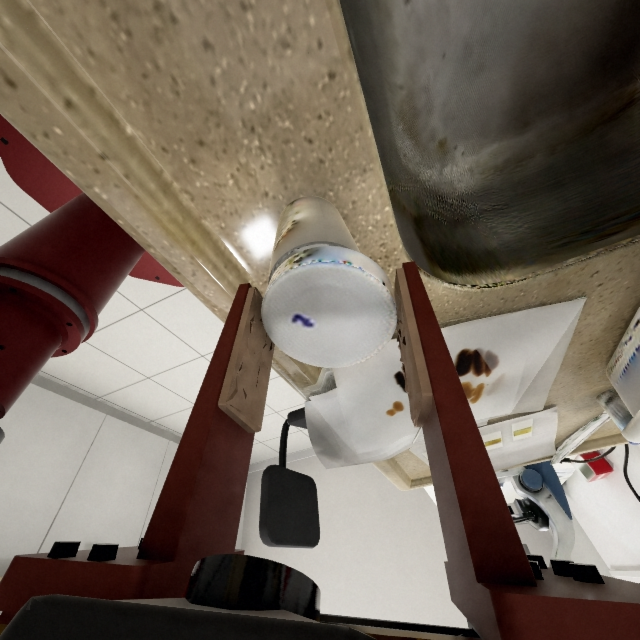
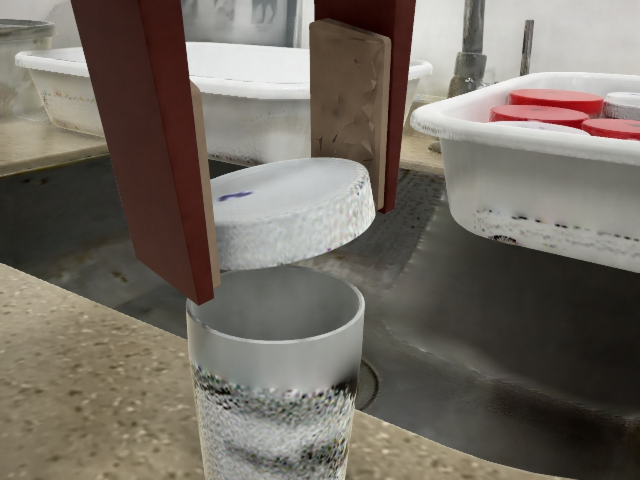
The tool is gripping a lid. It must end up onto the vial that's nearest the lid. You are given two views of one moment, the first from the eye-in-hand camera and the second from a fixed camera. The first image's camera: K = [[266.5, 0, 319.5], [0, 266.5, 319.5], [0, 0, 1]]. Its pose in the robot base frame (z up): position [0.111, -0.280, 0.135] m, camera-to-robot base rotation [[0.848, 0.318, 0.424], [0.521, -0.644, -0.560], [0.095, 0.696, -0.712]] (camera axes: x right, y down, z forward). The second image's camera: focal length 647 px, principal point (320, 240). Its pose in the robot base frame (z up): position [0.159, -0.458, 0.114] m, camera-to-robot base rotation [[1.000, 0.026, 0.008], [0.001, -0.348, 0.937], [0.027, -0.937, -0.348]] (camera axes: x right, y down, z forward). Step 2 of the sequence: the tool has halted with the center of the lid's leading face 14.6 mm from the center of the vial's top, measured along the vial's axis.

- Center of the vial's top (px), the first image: (319, 287)
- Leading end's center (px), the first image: (329, 305)
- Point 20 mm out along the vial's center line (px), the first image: (324, 324)
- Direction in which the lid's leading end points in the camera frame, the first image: [0.08, -0.62, 0.78]
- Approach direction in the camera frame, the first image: [-0.09, -0.70, 0.71]
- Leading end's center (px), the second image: (278, 228)
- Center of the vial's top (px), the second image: (276, 298)
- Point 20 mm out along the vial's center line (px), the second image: (276, 211)
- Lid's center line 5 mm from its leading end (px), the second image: (273, 207)
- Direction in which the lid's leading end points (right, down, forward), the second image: [0.17, 0.92, 0.35]
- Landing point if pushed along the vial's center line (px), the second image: (277, 290)
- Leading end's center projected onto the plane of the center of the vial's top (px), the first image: (325, 279)
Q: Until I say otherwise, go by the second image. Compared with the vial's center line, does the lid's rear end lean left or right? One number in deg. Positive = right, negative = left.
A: -12
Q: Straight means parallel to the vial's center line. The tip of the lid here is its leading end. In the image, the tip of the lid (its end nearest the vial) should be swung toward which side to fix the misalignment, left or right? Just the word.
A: left
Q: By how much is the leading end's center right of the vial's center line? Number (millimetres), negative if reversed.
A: 0
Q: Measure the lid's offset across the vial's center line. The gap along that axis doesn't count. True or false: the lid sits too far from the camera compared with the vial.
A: True
